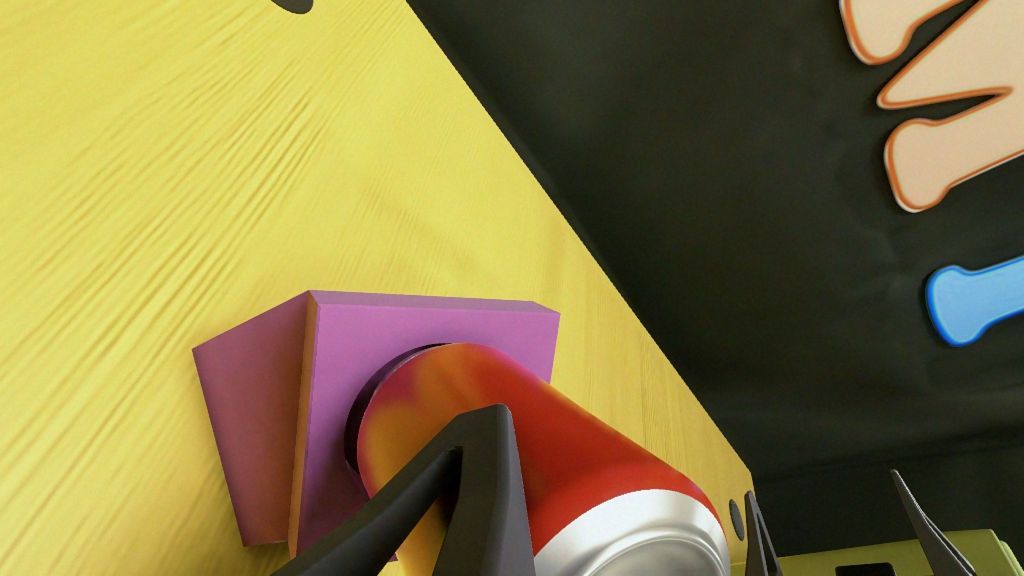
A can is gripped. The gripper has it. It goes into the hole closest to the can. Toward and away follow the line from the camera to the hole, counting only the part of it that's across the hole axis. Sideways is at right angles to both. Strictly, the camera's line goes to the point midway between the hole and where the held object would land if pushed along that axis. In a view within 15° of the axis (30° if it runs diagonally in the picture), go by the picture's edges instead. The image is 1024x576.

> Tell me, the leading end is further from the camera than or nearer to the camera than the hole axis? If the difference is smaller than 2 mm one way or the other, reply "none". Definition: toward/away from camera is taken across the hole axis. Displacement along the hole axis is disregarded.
nearer

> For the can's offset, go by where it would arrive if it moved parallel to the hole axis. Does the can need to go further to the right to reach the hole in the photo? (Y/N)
N

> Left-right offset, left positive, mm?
-4.0 mm

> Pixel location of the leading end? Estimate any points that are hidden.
(438, 415)

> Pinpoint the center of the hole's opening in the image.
(435, 428)

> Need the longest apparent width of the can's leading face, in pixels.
150

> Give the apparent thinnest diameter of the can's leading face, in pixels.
126

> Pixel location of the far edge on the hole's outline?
(480, 484)

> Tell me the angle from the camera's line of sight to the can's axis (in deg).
30

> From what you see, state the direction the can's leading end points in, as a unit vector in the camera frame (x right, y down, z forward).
[-0.44, -0.19, 0.88]

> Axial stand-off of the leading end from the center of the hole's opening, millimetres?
2.3 mm

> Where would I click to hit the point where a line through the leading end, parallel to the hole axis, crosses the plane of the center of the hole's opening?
(436, 412)

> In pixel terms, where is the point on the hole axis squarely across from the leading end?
(437, 431)

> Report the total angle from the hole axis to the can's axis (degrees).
0
